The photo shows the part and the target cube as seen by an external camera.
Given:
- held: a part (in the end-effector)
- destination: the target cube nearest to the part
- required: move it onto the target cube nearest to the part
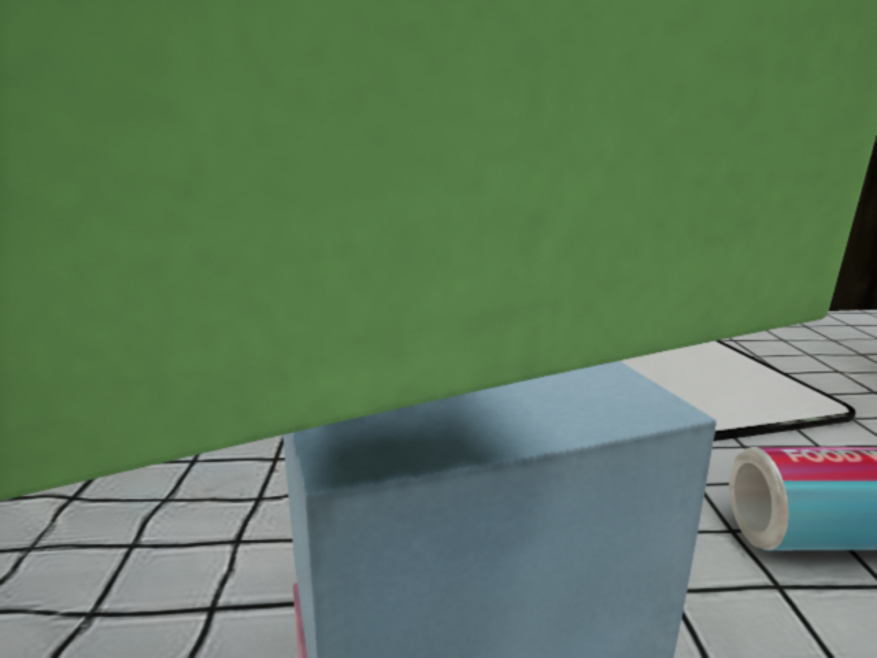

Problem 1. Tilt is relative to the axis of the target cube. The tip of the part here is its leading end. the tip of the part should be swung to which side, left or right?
left

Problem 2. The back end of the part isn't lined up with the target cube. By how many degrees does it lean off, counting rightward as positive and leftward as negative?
-4°

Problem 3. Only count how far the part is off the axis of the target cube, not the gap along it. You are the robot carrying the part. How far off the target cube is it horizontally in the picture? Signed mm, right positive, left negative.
-15 mm

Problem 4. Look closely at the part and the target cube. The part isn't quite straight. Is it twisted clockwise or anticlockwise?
clockwise

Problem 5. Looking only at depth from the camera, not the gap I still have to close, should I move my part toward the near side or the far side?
Toward the far side.

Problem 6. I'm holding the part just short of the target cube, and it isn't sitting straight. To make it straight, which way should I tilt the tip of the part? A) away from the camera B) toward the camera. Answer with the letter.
B

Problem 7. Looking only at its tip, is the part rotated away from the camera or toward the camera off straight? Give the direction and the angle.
Away from the camera, 8°

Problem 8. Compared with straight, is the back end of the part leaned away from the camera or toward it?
Toward the camera
